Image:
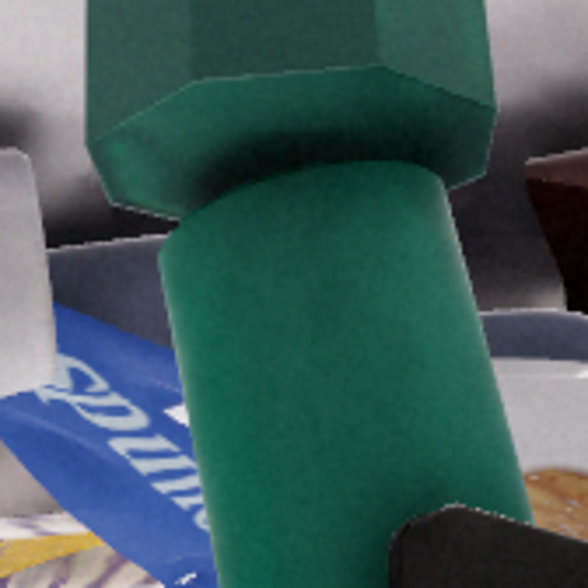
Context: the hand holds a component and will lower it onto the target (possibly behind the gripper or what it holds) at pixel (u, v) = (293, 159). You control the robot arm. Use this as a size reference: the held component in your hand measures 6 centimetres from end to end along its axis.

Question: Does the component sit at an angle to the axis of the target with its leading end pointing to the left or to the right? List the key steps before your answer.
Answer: Leading end at (299, 221)
30 mm back along its center line: (379, 512)
If it were straight, that would be at (319, 521)
The difference has a component of 59.8 px to the right
At about 10.76 px/mm, that's 59.8 / 10.76 = 5.6 mm
Its tail end leans asin(5.6 / 30) = 11° that way, so its leading end points to the left
Final answer: left
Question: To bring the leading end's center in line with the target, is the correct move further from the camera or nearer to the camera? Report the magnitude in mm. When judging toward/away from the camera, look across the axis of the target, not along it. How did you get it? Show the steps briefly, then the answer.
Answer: Leading end at (299, 221), target at (293, 159)
Gap along the axis ≈ 3.3 mm
Pushed straight on, it lands at (297, 190)
Its miss has a component of 31.3 px further from the camera
Scale that way ≈ 3.94 px/mm
Offset = 31.3 / 3.94 = 7.9 mm
Final answer: 7.9 mm nearer
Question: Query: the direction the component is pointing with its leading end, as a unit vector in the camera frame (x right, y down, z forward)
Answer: [-0.23, -0.91, 0.34]
